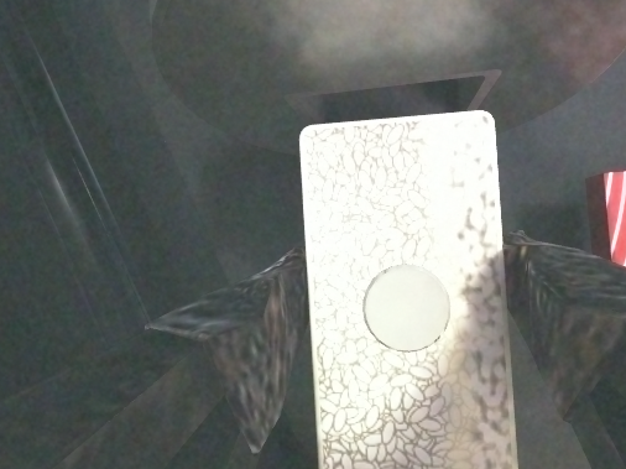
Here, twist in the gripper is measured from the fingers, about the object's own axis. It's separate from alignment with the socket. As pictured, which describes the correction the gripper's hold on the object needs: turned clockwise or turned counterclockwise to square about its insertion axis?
It needs to be turned counterclockwise.

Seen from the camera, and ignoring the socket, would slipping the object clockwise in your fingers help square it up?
No

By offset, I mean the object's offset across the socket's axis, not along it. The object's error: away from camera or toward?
Toward the camera.

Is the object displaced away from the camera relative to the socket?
No
